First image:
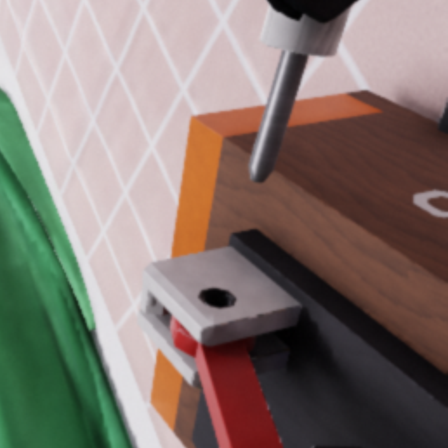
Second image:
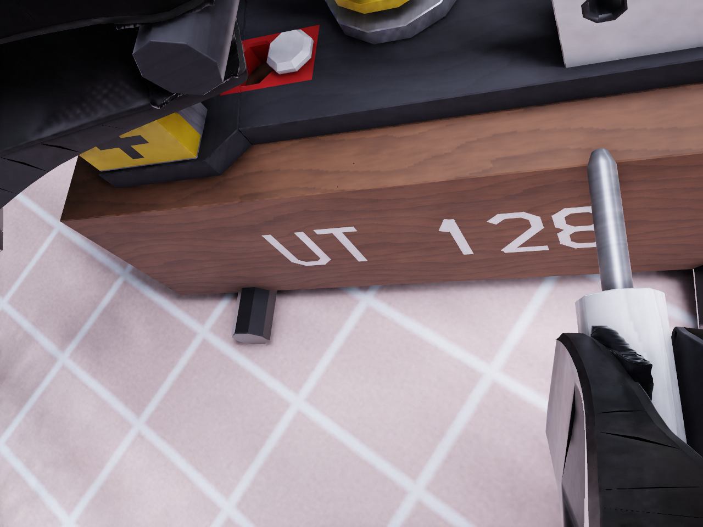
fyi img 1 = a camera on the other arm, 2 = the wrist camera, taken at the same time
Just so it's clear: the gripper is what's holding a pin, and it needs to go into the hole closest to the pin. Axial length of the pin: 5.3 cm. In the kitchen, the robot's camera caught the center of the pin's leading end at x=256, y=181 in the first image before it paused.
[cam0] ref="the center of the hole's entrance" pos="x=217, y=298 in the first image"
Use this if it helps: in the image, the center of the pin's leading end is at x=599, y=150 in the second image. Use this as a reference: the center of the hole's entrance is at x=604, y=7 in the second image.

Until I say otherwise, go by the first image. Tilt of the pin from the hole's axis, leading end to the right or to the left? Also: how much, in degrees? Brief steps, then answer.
Leading end at x=256, y=181
30 mm back along its center line: x=303, y=27
If it were straight, that would be at x=287, y=30
The difference has a component of 15.3 px to the right
At about 5.71 px/mm, that's 15.3 / 5.71 = 2.7 mm
Its tail end leans asin(2.7 / 30) = 5° that way, so its leading end points to the left
Answer: 5° left

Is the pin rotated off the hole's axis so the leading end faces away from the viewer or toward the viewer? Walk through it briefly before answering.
If it were straight, the pin would be seen about 66° from end-on
It's seen about 75° from end-on
Its tail end leans 75 - 66 = 9° away from the viewer, so its leading end points toward the viewer
Answer: Toward
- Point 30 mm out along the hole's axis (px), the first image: x=240, y=175
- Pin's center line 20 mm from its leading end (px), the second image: x=613, y=260
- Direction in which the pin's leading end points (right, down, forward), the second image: [-0.03, -0.97, 0.25]
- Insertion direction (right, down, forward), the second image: [0.10, -0.92, 0.38]
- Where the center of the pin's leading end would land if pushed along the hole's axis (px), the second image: x=594, y=18
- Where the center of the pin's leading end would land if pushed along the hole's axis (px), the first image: x=232, y=300
